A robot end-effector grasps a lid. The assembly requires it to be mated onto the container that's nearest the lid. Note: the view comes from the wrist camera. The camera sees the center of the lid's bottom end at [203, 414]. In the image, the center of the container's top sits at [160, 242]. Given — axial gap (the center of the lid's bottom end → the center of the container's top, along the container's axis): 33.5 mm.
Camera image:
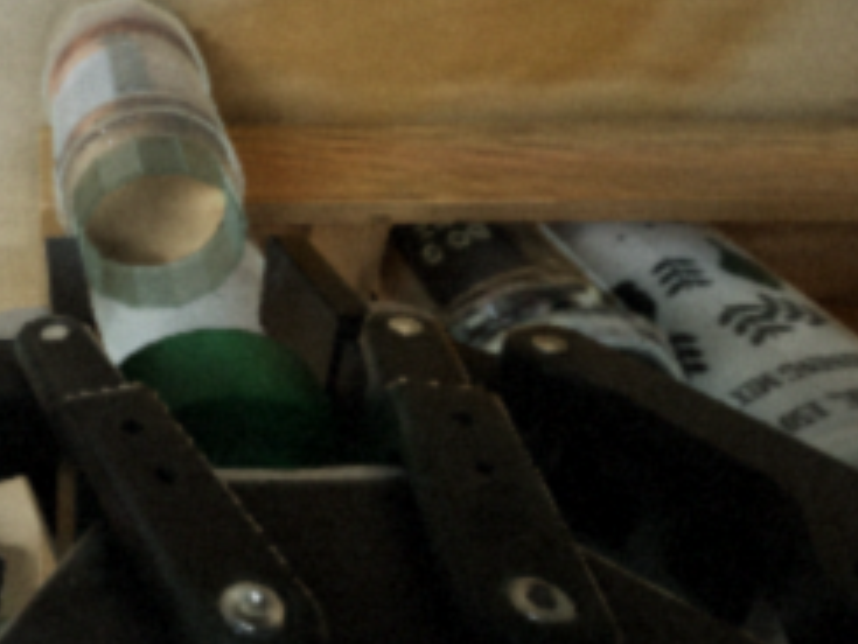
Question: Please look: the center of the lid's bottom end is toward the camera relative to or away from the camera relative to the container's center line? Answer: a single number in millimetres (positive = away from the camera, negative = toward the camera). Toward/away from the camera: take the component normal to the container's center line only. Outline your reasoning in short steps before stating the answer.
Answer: Leading end at [203, 414], container at [160, 242]
Gap along the axis ≈ 33.5 mm
Pushed straight on, it lands at [174, 296]
Its miss has a component of 55.0 px away from the camera
Scale that way ≈ 3.94 px/mm
Offset = 55.0 / 3.94 = 14.0 mm
Final answer: +14.0

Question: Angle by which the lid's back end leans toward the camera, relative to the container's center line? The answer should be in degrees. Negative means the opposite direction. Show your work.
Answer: If it were straight, the lid would be seen about 47° from end-on
It's seen about 48° from end-on
Its back end leans 48 - 47 = 1° away from the camera, so its leading end points toward the camera
Final answer: -1
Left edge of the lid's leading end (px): [92, 436]
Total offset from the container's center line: 14.0 mm
